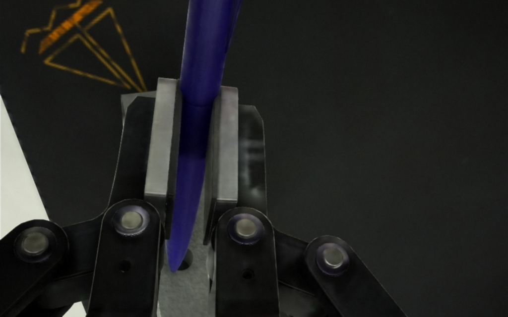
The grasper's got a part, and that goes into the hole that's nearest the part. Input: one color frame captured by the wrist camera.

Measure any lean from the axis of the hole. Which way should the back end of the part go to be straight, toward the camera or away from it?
Toward the camera, by 14°.
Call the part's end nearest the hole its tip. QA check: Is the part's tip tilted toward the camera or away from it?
The tip is tilted 14° toward the camera.
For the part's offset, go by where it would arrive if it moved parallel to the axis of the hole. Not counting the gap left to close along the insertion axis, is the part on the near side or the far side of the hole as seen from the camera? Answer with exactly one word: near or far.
near
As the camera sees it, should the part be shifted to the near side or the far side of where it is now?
the far side
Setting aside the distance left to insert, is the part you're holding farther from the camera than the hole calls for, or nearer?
Nearer
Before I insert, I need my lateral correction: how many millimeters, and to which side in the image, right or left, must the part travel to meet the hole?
1.9 mm, right
